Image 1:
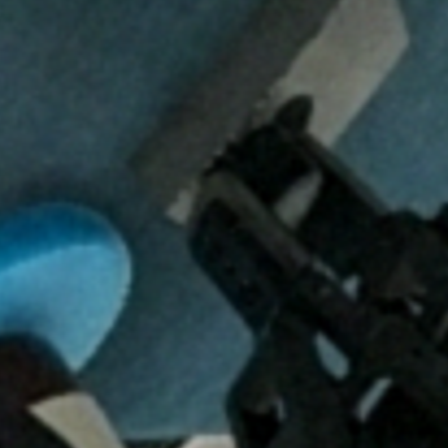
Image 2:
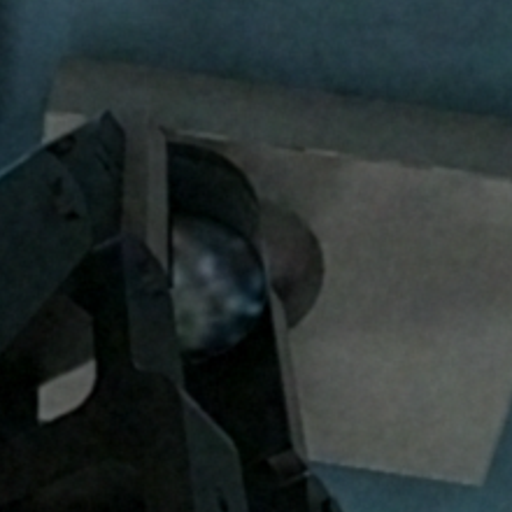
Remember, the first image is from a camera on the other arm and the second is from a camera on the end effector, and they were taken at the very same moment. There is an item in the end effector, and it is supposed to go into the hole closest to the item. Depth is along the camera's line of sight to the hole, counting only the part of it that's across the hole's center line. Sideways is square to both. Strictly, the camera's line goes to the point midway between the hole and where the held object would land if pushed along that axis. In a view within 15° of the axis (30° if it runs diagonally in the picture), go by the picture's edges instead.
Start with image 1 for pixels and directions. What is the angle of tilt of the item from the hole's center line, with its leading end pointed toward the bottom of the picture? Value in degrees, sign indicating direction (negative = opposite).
2
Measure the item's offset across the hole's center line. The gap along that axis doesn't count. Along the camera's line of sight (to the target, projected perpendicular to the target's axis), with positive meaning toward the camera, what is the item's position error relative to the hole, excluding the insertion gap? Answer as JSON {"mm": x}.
{"mm": 11}
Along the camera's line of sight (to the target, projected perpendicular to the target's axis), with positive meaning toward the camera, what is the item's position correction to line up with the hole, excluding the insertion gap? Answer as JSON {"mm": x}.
{"mm": -11}
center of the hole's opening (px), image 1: (274, 144)
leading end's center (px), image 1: (241, 168)
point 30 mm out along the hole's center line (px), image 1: (339, 221)
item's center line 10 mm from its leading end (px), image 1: (263, 193)
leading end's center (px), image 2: (169, 216)
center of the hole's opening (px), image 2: (227, 272)
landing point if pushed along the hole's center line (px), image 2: (169, 210)
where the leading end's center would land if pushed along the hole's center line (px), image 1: (237, 164)
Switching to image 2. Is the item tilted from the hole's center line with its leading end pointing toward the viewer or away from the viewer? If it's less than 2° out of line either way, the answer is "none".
none
